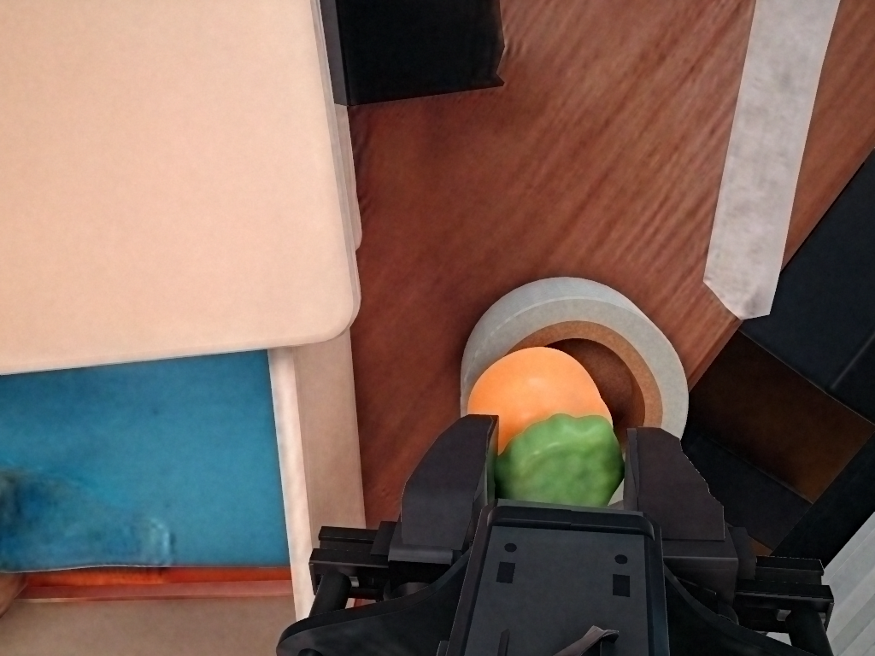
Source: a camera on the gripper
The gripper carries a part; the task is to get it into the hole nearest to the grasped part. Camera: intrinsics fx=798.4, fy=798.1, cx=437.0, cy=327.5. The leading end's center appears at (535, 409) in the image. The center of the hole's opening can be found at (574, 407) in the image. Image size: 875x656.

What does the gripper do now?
Swing the part's back end 2° left and 7° to the near side, pivoting on its leading end. Shift the part 11 mm right and 6 mm to the far side. Then push it straight in.
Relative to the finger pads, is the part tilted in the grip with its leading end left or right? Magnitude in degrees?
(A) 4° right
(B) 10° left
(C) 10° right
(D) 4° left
B
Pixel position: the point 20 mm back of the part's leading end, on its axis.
(547, 443)
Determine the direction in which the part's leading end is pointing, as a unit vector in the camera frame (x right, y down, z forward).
[-0.04, -0.34, 0.94]
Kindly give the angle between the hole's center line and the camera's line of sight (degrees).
21
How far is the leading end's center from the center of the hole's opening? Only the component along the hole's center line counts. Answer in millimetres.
8 mm
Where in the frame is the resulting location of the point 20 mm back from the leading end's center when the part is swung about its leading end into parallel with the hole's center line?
(542, 435)
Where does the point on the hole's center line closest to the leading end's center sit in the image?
(577, 417)
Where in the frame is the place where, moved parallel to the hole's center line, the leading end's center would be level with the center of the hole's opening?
(532, 399)
